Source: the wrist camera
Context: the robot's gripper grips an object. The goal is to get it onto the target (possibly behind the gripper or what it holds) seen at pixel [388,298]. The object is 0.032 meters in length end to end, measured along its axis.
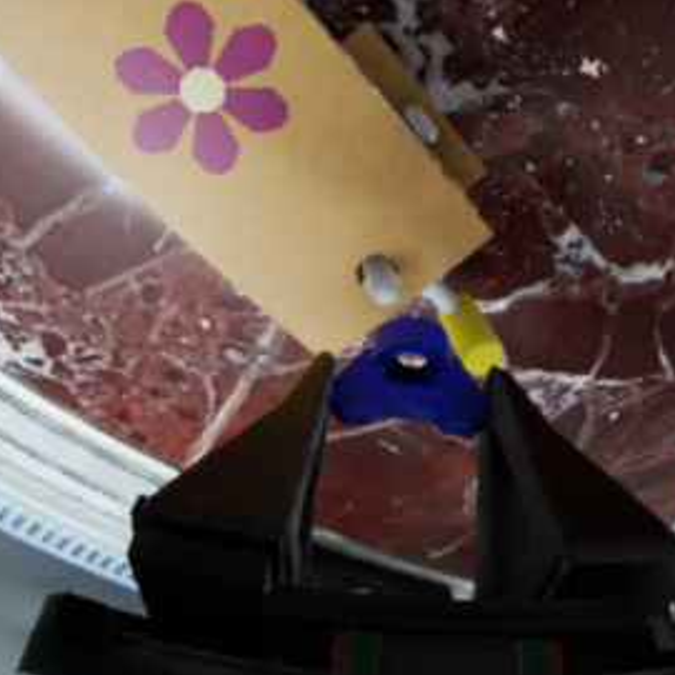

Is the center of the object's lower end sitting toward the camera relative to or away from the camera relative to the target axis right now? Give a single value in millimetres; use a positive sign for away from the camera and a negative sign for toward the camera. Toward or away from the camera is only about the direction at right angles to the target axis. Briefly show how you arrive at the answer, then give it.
Leading end at (410, 346), target at (388, 298)
Gap along the axis ≈ 29.8 mm
Pushed straight on, it lands at (387, 287)
Its miss has a component of 10.7 px toward the camera
Scale that way ≈ 2.57 px/mm
Offset = 10.7 / 2.57 = 4.2 mm
=> -4.2
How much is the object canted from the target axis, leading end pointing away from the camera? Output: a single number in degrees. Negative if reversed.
+6
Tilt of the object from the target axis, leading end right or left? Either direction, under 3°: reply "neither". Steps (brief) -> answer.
Leading end at (410, 346)
30 mm back along its center line: (408, 420)
If it were straight, that would be at (441, 421)
The difference has a component of 30.8 px left
At about 4.21 px/mm, that's 30.8 / 4.21 = 7.3 mm
Its tail end leans asin(7.3 / 30) = 14° that way, so its leading end points right
=> Right
